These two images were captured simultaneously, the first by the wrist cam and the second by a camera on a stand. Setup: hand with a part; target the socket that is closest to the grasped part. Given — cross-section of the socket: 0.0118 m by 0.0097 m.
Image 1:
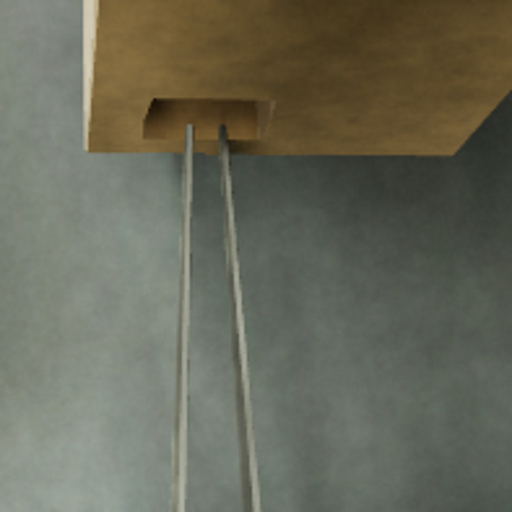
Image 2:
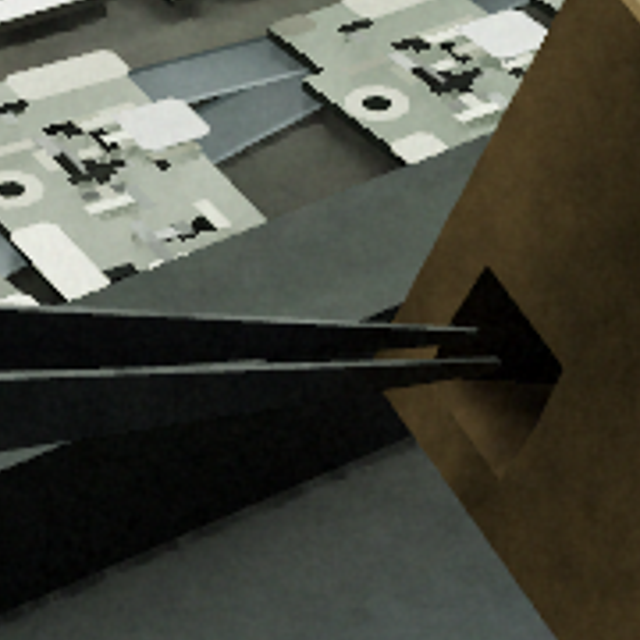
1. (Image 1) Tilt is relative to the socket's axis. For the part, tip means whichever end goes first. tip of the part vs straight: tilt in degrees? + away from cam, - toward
-7°
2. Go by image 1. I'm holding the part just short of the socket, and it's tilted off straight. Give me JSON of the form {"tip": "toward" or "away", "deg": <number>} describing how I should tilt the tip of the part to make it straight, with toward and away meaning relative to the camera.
{"tip": "away", "deg": 7}
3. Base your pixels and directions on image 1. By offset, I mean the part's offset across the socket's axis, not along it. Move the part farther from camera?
Yes
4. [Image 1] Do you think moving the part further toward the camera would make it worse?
Yes
